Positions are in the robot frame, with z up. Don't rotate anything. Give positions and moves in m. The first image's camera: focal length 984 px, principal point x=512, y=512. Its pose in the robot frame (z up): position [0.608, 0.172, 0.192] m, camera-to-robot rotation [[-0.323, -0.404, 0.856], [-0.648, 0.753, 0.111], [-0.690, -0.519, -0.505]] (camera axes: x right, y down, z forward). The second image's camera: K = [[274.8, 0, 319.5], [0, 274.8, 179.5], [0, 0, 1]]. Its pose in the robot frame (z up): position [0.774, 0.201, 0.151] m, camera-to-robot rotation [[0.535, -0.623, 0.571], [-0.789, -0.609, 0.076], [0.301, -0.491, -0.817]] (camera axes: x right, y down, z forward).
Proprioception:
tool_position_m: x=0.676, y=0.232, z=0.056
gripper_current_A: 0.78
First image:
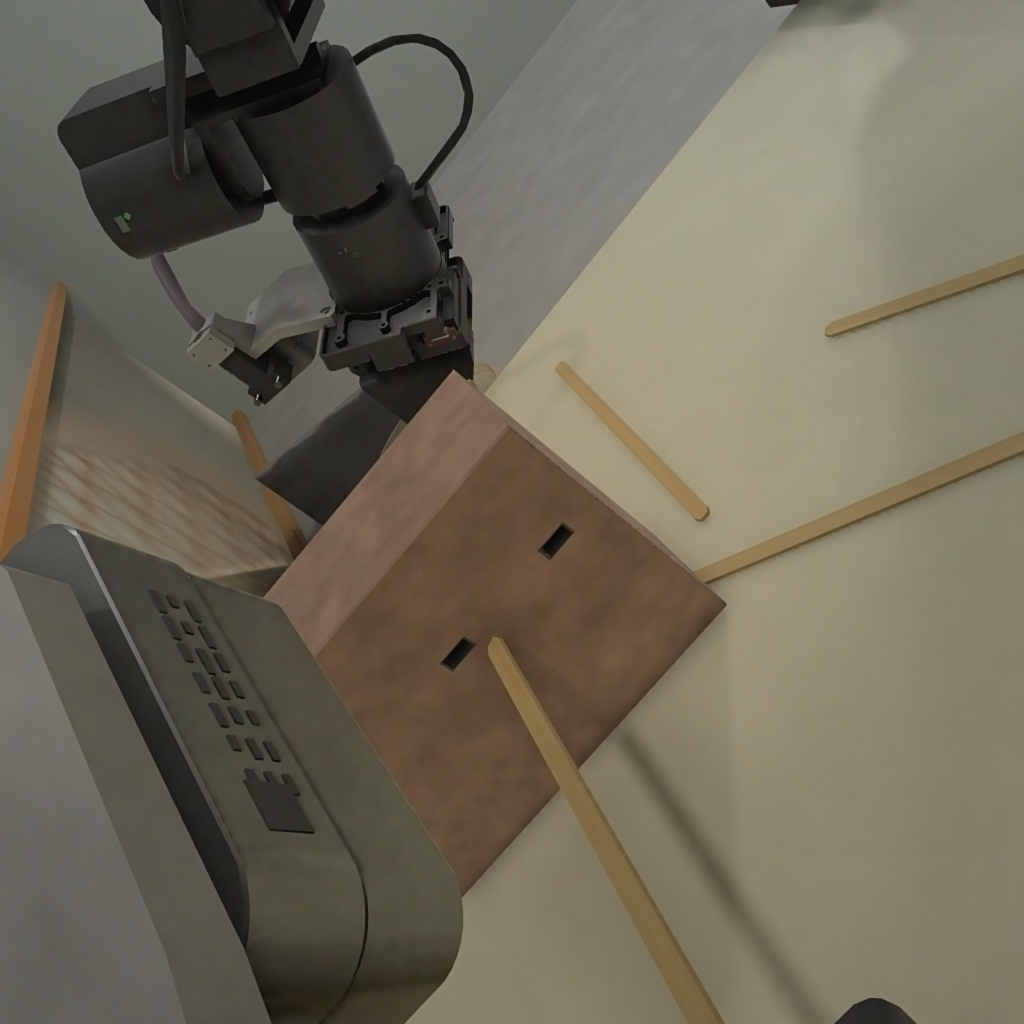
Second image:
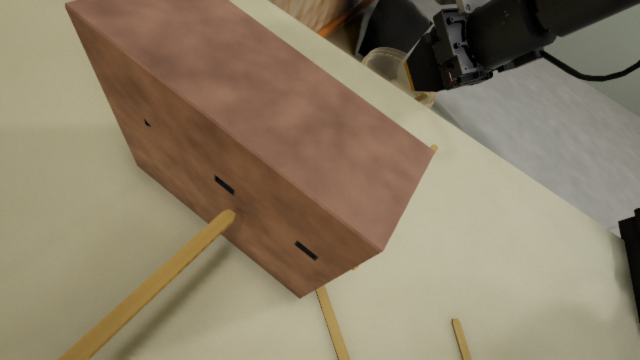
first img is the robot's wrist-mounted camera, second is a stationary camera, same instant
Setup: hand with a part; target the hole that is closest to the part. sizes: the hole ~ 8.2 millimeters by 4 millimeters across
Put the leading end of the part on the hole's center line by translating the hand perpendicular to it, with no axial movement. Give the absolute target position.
x=0.676, y=0.241, z=0.058
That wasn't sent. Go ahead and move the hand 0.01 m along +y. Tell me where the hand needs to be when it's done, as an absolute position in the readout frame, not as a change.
x=0.676, y=0.242, z=0.056
